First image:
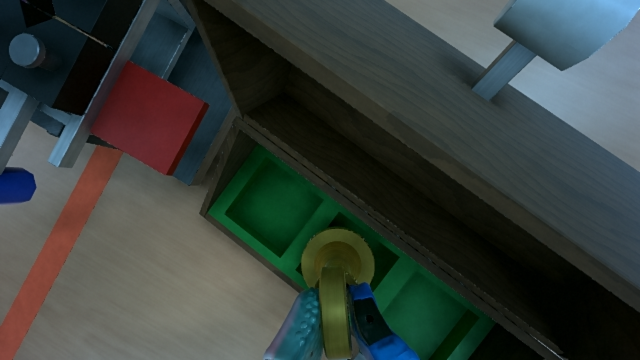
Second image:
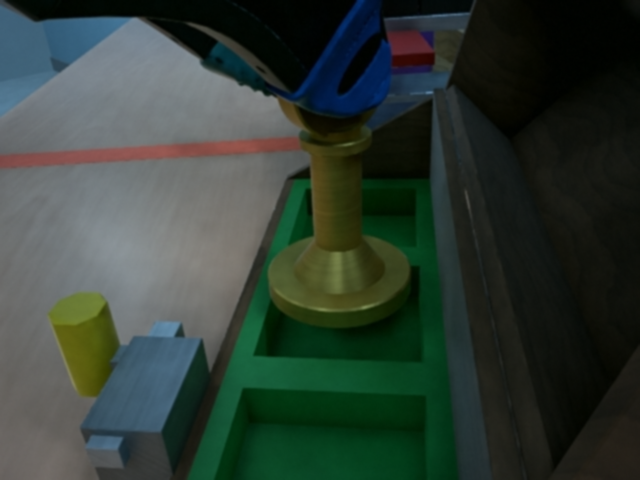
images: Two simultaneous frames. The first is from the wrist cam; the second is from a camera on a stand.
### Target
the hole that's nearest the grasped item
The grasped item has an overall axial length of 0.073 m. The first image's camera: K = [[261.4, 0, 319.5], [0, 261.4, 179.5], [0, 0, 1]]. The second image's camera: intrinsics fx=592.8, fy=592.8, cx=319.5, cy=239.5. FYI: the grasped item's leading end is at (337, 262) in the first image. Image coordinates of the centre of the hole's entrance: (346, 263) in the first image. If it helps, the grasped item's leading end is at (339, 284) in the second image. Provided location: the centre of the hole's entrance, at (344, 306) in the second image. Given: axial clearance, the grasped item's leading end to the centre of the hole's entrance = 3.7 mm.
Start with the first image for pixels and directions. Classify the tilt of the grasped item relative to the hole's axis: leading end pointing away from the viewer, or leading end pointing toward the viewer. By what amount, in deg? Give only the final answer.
Away, 1 deg
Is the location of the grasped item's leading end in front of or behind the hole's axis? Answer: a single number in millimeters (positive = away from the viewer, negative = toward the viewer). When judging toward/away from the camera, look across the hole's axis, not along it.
-2
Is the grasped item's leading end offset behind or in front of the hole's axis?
In front
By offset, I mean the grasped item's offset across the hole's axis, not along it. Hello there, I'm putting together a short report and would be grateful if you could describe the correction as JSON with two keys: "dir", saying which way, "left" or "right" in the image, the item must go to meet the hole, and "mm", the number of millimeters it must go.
{"dir": "right", "mm": 5}
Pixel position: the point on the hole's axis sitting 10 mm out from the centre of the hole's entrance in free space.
(347, 269)
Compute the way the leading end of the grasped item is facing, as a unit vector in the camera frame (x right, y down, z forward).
[0.08, 0.04, 1.00]
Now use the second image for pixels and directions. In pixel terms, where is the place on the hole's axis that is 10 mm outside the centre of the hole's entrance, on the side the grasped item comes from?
(342, 277)
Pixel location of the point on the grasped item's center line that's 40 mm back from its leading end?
(335, 153)
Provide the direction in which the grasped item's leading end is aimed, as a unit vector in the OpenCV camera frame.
[0.04, 0.87, 0.50]
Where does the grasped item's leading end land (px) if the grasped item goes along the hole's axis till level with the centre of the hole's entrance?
(340, 295)
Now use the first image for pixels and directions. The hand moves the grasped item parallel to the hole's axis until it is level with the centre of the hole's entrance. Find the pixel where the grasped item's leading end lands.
(337, 260)
